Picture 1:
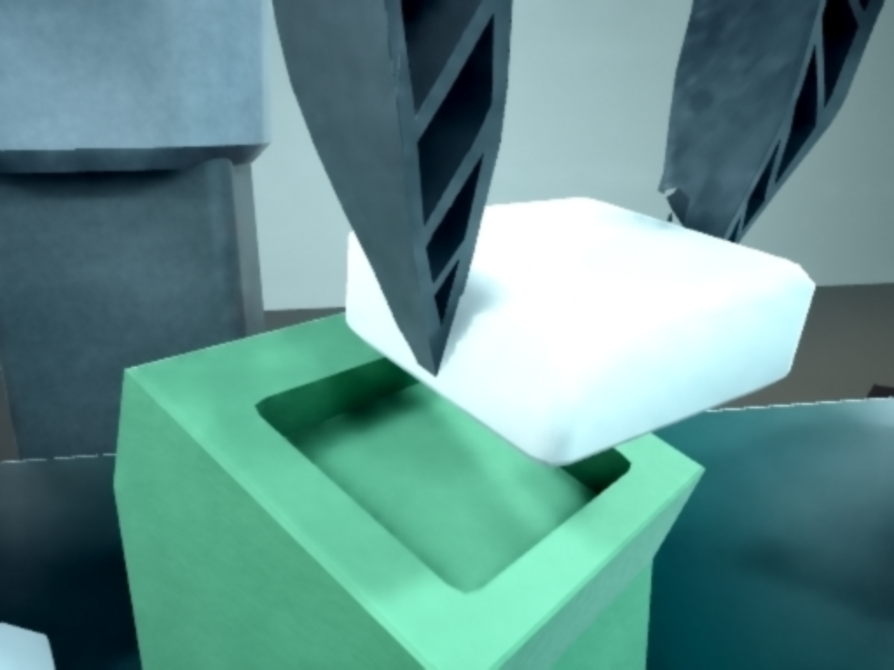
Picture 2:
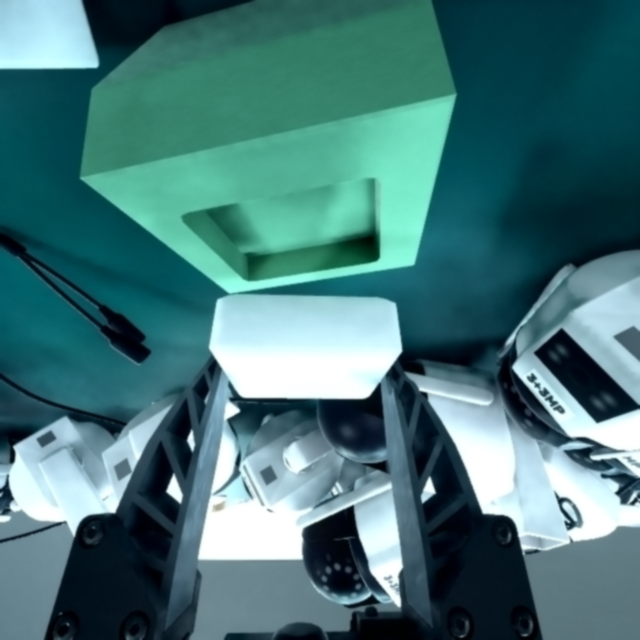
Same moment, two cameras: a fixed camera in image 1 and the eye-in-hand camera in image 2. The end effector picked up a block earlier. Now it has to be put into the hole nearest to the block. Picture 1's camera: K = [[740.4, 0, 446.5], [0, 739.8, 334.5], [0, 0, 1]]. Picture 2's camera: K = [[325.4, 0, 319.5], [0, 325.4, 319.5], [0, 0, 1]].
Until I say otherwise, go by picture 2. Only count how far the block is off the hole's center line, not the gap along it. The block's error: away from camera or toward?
Away from the camera.

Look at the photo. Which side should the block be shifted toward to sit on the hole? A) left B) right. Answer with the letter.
A

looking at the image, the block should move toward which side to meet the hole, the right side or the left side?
the left side

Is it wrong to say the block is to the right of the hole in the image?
No

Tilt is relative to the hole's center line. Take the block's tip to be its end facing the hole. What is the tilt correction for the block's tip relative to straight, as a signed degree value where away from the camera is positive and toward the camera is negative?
-12°

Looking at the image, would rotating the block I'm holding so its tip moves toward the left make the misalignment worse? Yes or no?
No

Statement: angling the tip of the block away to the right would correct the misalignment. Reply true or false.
false

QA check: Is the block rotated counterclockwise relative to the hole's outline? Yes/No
No

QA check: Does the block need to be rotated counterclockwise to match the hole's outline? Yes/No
Yes

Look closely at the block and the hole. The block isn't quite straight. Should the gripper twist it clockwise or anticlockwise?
anticlockwise
